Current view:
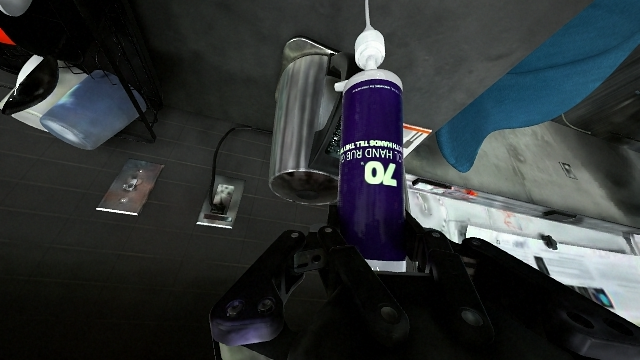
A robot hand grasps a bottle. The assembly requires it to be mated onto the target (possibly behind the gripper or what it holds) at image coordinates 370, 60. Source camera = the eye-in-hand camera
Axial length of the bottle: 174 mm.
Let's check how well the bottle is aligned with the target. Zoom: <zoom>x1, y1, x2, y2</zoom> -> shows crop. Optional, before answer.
<zoom>280, 10, 460, 190</zoom>
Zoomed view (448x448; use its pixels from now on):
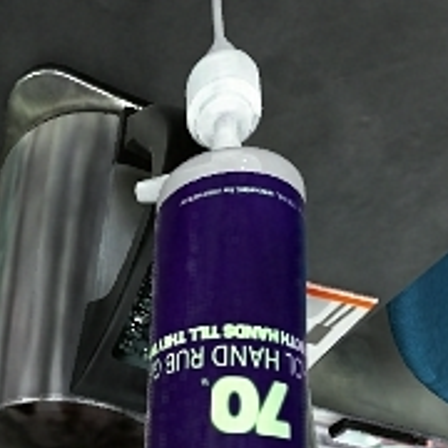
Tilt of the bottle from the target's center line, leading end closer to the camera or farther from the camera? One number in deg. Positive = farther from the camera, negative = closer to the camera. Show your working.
Leading end at (228, 192)
50 mm back along its center line: (226, 331)
If it were straight, that would be at (236, 308)
The difference has a component of 26.1 px farther from the camera
At about 2.14 px/mm, that's 26.1 / 2.14 = 12.2 mm
Its tail end leans asin(12.2 / 50) = 14° that way, so its leading end points closer to the camera
Answer: -14
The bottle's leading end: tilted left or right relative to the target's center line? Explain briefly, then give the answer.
Leading end at (228, 192)
50 mm back along its center line: (226, 331)
If it were straight, that would be at (236, 308)
The difference has a component of 11.8 px left
At about 3.45 px/mm, that's 11.8 / 3.45 = 3.4 mm
Its tail end leans asin(3.4 / 50) = 4° that way, so its leading end points right
Answer: Right
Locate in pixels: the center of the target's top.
(224, 126)
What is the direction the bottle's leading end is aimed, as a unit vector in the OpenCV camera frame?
[0.07, -0.97, 0.24]
